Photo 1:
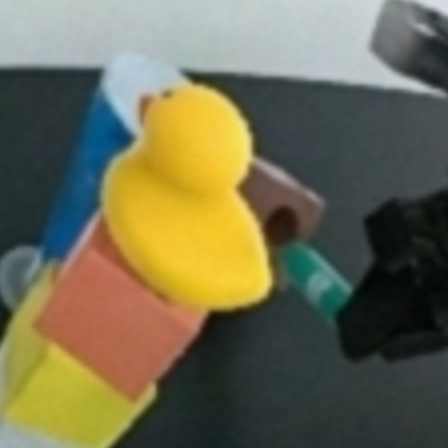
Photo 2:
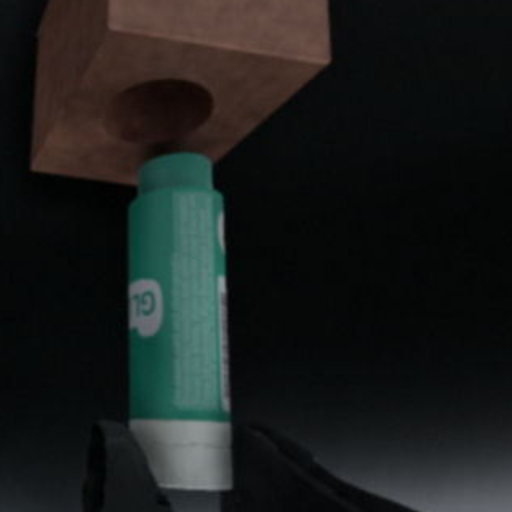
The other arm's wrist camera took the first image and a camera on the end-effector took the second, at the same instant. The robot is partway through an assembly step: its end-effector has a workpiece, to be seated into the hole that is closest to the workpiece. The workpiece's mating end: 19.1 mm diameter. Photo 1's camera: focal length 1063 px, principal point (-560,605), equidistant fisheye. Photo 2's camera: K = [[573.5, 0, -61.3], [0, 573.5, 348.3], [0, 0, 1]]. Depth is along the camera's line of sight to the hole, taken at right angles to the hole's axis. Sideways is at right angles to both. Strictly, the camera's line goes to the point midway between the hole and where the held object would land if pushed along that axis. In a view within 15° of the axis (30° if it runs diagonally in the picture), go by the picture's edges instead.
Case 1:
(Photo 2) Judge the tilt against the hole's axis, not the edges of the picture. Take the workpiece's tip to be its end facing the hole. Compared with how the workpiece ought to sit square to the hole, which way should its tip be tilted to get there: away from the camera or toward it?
Away from the camera
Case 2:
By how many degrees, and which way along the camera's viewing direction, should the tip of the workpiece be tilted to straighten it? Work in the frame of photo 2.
4° away from the camera
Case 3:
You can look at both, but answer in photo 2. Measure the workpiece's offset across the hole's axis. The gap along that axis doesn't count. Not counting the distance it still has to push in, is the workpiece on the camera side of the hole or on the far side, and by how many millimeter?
On the far side, 13 mm.
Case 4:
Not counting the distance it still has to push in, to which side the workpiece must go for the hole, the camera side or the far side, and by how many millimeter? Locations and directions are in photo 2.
To the camera side, 13 mm.
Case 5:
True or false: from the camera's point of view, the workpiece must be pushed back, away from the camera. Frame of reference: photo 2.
False
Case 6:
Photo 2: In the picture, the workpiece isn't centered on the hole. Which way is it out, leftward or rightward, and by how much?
Rightward, 4 mm
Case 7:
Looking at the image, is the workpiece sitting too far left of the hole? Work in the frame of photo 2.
No
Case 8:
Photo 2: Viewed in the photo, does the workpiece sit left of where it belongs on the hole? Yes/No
No
